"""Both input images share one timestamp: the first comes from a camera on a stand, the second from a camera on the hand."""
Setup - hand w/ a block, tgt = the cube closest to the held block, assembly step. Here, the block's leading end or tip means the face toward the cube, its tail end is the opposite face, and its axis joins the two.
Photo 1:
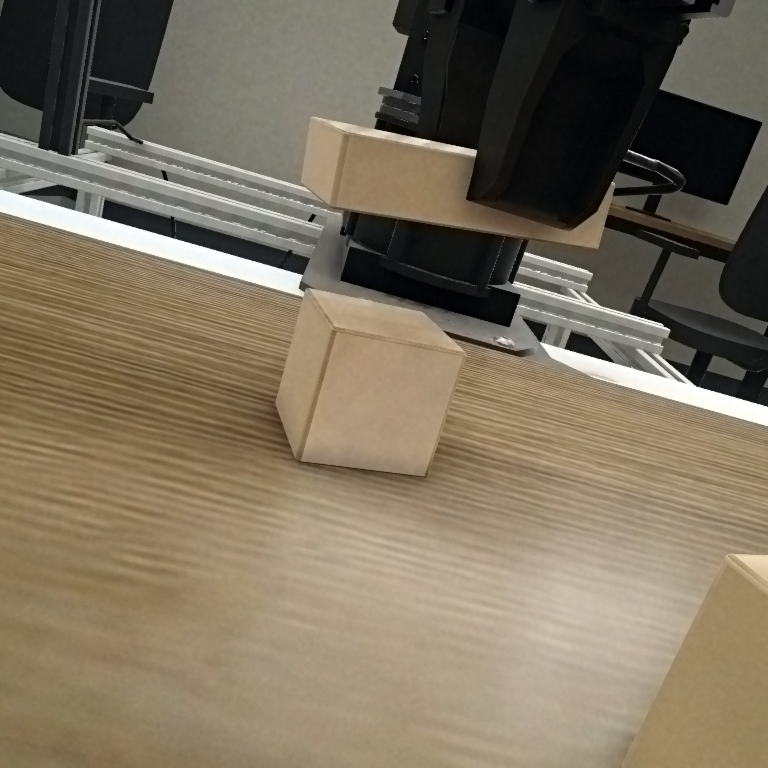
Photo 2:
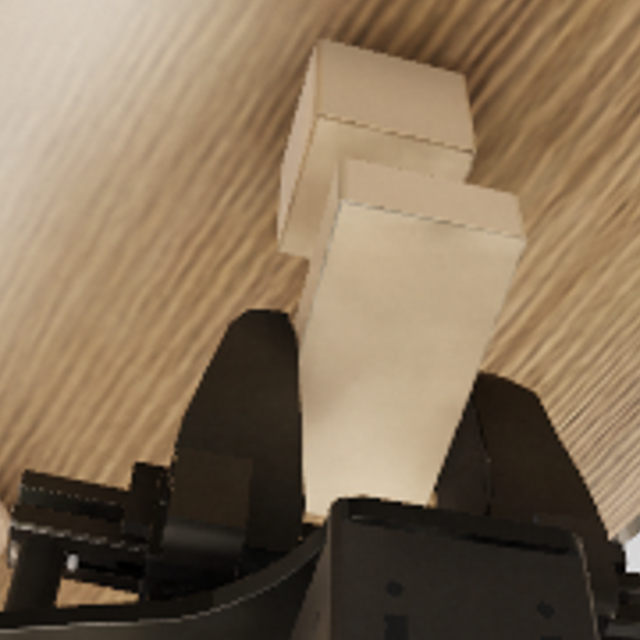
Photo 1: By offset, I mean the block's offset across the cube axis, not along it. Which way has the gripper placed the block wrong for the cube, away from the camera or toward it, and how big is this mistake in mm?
Away from the camera, 6.4 mm.
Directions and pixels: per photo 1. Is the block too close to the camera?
No.
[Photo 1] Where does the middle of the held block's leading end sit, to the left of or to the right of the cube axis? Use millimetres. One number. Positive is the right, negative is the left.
7.3
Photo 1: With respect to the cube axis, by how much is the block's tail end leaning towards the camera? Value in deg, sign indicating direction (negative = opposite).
2
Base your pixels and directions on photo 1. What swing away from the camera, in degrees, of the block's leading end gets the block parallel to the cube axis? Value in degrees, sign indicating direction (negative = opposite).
-2
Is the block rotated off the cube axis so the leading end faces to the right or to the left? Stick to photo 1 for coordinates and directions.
right
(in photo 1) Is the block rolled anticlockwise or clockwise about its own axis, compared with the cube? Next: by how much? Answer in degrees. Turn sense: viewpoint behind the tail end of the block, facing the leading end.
1° anticlockwise
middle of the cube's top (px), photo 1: (383, 318)
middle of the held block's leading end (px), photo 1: (449, 217)
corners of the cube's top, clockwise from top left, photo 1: (303, 285), (424, 311), (470, 354), (331, 327)
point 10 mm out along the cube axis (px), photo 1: (396, 274)
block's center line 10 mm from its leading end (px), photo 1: (459, 170)
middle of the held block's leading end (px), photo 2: (379, 333)
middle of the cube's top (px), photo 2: (374, 204)
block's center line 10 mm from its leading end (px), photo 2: (381, 369)
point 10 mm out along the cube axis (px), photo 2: (375, 236)
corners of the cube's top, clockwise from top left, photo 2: (315, 111), (480, 151), (428, 288), (274, 254)
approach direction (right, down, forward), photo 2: [0.03, -0.60, 0.80]
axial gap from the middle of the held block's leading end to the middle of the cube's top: 24.1 mm
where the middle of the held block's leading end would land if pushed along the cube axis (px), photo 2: (378, 248)
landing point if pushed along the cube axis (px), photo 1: (416, 321)
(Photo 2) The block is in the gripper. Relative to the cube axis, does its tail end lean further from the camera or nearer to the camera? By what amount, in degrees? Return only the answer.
5° nearer
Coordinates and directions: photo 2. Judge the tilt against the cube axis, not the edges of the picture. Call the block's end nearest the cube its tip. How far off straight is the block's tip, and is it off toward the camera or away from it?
5°, away from the camera
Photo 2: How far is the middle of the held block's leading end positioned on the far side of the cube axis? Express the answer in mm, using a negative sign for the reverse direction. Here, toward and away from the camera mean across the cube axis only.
9.7
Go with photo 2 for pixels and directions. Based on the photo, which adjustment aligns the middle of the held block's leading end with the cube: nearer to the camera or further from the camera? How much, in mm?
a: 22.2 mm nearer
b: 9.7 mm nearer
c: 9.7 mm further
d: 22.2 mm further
b
